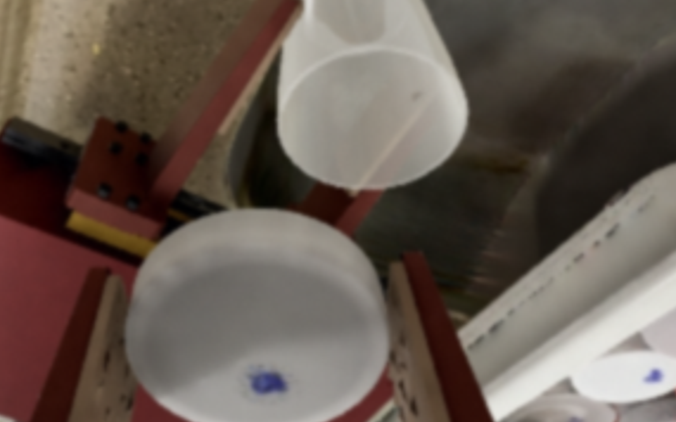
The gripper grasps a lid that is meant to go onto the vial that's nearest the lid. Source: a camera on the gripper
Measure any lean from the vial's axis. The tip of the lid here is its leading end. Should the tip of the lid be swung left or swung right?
It should be swung right.
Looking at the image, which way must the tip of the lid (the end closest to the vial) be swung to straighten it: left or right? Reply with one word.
right
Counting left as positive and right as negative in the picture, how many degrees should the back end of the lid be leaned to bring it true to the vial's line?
4°
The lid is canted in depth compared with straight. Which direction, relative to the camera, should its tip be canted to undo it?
Toward the camera
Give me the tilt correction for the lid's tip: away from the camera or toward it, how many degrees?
Toward the camera, 12°
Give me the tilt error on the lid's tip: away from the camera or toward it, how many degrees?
Away from the camera, 12°
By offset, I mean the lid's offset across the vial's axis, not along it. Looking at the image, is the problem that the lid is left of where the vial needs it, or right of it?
It's left of it.
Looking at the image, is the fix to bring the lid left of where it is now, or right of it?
The fix is to bring it right.
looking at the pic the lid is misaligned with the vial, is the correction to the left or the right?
to the right
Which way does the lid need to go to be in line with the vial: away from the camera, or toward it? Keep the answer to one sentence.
It needs to go toward the camera.
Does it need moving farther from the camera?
No.
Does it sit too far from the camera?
Yes.
